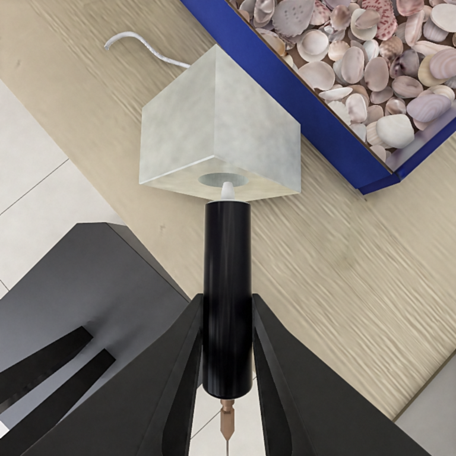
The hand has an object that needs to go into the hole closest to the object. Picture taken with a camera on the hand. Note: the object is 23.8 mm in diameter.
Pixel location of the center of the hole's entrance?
[223, 180]
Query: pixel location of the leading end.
[227, 183]
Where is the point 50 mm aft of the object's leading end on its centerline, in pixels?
[227, 282]
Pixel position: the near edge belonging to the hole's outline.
[223, 172]
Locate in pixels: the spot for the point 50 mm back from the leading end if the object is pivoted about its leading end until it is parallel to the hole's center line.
[226, 281]
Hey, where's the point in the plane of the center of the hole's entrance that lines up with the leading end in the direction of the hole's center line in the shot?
[227, 180]
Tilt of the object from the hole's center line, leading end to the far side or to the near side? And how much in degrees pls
far side, 1°
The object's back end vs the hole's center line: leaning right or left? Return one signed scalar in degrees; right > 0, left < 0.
1
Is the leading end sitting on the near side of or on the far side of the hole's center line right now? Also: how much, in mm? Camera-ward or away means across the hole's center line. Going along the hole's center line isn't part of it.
near side, 1.9 mm
